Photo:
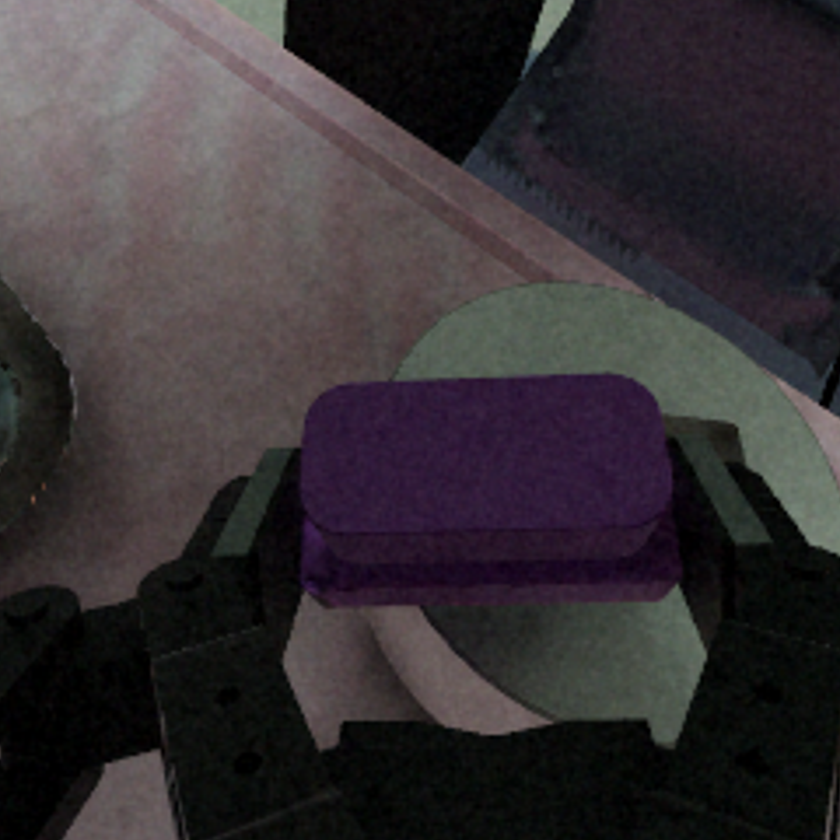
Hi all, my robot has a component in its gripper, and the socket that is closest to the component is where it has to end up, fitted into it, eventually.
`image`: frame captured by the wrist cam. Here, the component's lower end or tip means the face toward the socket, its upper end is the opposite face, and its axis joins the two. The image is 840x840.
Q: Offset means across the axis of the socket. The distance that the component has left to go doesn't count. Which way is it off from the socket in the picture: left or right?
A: Left
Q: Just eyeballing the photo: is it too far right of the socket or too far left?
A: It's too far left.
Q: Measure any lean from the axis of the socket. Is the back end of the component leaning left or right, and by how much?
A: Left, 13°
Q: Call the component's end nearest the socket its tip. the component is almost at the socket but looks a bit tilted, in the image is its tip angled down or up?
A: its tip is angled up.
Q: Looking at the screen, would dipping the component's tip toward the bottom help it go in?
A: Yes
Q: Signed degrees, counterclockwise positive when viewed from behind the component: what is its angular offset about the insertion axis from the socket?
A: +3
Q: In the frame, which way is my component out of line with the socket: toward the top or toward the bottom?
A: bottom
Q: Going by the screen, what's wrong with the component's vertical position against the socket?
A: It's low
